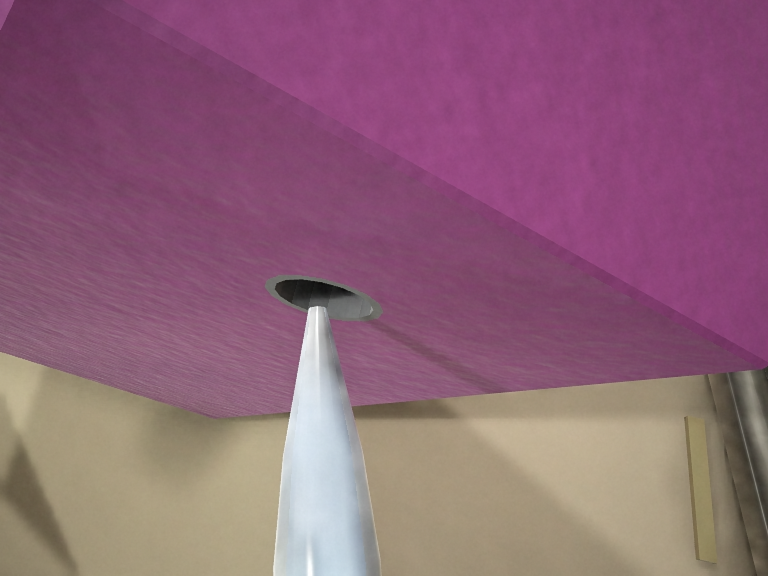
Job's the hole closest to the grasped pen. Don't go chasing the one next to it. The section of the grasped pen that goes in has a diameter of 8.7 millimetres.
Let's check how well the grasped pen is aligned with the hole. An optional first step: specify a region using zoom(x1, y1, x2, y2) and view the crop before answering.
zoom(80, 156, 500, 576)
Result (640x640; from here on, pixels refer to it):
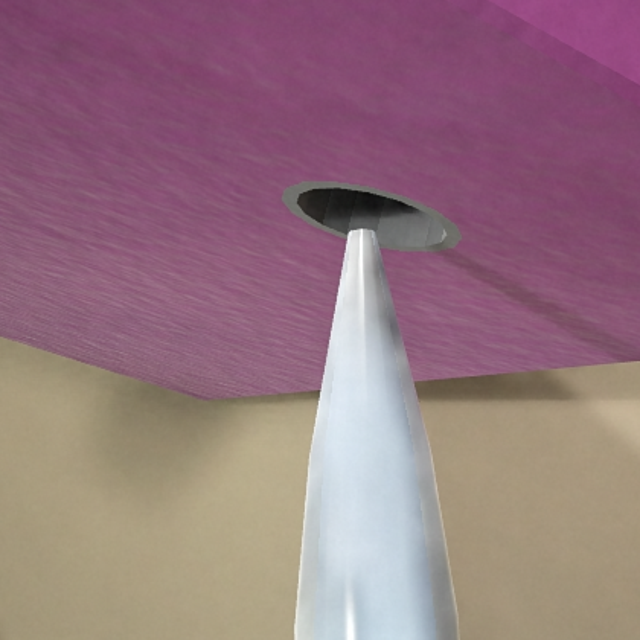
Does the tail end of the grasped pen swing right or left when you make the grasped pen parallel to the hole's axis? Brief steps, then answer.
Leading end at (361, 233)
10 mm back along its center line: (368, 400)
If it were straight, that would be at (320, 395)
The difference has a component of 47.7 px right
At about 17.54 px/mm, that's 47.7 / 17.54 = 2.7 mm
Its tail end leans asin(2.7 / 10) = 16° that way, so its leading end points left
Answer: left
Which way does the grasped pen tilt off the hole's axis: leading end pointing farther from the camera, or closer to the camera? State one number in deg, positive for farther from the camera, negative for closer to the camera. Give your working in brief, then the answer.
If it were straight, the grasped pen would be seen about 73° from end-on
It's seen about 74° from end-on
Its tail end leans 74 - 73 = 1° farther from the camera, so its leading end points closer to the camera
Answer: -1
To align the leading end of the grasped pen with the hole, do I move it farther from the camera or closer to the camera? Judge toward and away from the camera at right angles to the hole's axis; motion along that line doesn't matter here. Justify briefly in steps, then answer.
Leading end at (361, 233), hole at (371, 218)
Gap along the axis ≈ 1.7 mm
Pushed straight in, it lands at (368, 207)
Its miss has a component of 10.6 px closer to the camera
Scale that way ≈ 5.12 px/mm
Offset = 10.6 / 5.12 = 2.1 mm
Answer: farther
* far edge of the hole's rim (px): (365, 240)
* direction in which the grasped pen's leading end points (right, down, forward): [-0.06, -0.95, 0.30]
